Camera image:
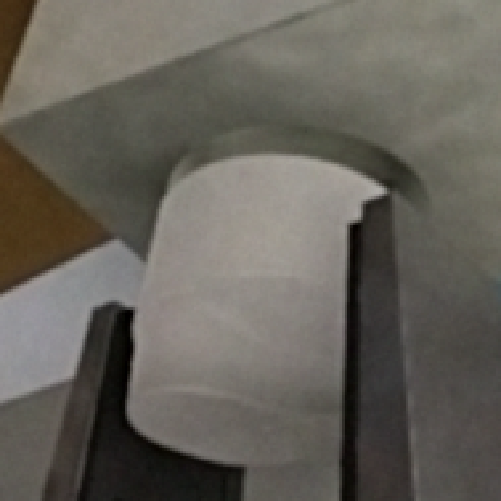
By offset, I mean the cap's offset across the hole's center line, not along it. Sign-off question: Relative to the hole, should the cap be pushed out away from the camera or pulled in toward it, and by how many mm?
Out away from the camera, 5.1 mm
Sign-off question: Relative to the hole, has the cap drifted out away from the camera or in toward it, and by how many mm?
In toward the camera, 5.1 mm
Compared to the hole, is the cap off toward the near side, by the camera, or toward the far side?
Toward the near side, 5.1 mm.
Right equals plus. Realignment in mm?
1.4 mm
